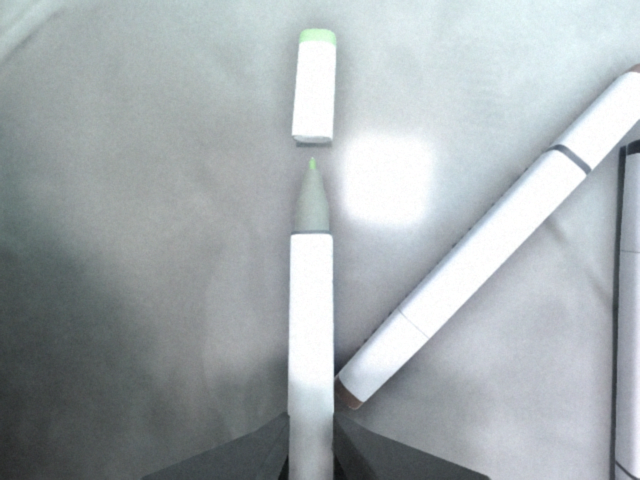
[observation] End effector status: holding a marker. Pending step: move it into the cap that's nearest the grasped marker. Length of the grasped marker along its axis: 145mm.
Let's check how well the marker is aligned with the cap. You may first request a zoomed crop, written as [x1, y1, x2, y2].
[260, 100, 390, 230]
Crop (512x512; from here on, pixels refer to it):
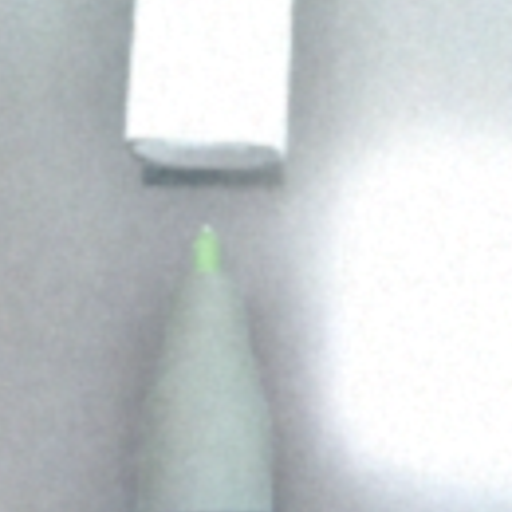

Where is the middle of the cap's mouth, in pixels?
(206,156)

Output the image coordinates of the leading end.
(207,224)

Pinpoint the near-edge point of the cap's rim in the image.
(206,143)

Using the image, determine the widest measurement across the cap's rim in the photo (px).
133 px

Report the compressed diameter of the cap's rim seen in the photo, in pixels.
26 px

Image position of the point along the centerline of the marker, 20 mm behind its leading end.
(206,429)

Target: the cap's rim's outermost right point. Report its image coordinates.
(273,161)

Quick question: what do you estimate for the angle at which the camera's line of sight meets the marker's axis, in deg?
66°

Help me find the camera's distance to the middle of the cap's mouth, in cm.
15.6 cm

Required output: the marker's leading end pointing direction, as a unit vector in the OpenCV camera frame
[0.00, -0.98, 0.22]

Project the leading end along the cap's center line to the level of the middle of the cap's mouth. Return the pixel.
(211,158)

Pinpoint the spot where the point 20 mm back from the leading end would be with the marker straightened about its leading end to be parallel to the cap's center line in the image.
(194,437)

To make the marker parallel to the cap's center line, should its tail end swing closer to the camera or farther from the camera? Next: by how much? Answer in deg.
Farther, 16°

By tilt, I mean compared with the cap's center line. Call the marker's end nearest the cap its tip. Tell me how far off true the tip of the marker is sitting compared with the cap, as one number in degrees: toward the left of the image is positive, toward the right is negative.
3°

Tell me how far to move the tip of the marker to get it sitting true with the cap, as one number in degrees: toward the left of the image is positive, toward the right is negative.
-3°

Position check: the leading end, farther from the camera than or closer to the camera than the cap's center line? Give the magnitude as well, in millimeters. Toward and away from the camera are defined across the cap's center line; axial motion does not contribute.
0 mm

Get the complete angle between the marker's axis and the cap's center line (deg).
16°
